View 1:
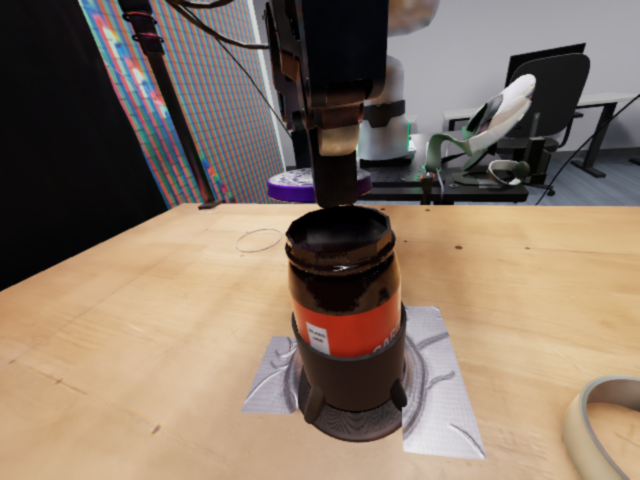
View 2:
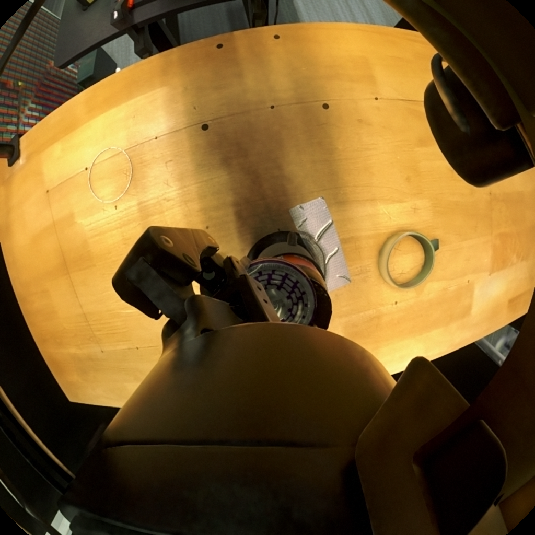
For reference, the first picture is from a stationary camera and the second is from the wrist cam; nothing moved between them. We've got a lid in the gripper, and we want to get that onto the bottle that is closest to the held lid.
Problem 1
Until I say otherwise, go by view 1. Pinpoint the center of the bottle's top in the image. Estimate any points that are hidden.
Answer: (337, 224)
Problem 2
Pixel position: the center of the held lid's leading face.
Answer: (319, 189)
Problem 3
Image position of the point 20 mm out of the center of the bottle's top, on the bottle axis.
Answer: (333, 191)
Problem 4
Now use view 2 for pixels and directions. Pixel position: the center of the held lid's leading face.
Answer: (270, 302)
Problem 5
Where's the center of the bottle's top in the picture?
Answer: (296, 317)
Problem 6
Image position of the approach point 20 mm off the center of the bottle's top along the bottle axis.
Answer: (299, 329)
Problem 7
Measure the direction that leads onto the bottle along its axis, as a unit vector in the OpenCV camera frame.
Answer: [0.00, -0.27, 0.96]
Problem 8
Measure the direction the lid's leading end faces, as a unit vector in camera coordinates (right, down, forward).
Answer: [-0.02, -0.15, 0.99]
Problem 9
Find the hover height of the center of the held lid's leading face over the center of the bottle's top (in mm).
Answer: 13.8
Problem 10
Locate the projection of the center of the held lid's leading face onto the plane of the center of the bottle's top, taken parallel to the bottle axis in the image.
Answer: (270, 295)
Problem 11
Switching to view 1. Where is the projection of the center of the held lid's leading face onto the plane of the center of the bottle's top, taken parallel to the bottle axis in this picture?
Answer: (322, 208)
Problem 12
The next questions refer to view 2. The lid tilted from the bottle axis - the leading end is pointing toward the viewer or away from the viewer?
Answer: Away
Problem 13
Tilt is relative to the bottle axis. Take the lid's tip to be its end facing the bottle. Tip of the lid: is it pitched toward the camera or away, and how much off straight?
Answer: Away, 6°
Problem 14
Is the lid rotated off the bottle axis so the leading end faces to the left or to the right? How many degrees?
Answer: 2° left
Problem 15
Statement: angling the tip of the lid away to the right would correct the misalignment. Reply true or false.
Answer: true
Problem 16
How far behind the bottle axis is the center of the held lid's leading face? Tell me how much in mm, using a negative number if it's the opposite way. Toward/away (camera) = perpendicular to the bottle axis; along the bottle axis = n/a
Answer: -22.4
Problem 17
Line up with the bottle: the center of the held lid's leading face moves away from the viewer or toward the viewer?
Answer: Away
